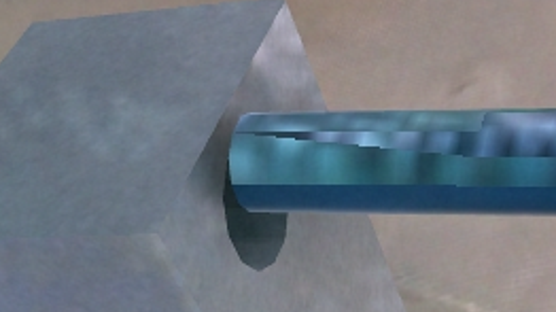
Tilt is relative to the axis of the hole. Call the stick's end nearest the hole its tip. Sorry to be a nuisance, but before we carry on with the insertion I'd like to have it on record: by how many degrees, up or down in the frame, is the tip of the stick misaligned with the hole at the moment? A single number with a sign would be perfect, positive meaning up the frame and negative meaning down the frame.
+3°
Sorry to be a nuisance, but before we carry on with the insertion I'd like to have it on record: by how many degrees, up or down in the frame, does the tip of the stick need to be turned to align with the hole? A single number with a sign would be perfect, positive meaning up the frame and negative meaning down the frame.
-3°
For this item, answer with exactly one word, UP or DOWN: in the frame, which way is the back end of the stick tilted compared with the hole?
DOWN
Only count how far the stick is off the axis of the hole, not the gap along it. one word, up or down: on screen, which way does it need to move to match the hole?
down
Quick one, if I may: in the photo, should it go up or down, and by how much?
Down, 4 mm
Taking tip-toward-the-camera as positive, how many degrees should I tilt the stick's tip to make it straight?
-3 degrees
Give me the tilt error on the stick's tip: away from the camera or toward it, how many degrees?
Toward the camera, 3°
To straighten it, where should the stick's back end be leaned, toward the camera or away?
It should be leaned toward the camera.
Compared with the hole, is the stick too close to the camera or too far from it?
Too close
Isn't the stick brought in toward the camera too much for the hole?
Yes
